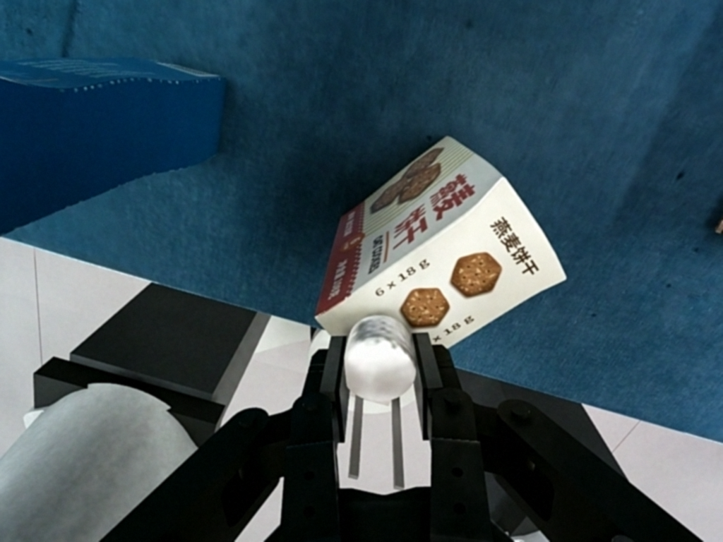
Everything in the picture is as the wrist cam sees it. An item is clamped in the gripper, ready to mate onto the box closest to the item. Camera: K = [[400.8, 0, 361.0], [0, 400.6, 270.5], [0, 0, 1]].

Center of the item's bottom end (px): x=379, y=340
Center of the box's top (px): x=411, y=317
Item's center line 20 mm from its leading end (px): x=378, y=371
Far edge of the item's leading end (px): x=381, y=364
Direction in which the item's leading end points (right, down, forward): [0.06, -0.43, 0.90]
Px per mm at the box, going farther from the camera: 2.0
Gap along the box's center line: 6.8 mm
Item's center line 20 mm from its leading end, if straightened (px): x=378, y=371
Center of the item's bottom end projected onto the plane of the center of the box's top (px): x=379, y=331
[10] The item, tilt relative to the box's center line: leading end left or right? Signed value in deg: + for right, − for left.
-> 1
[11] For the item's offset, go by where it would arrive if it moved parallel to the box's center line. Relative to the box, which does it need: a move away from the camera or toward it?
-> toward
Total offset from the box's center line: 15.3 mm
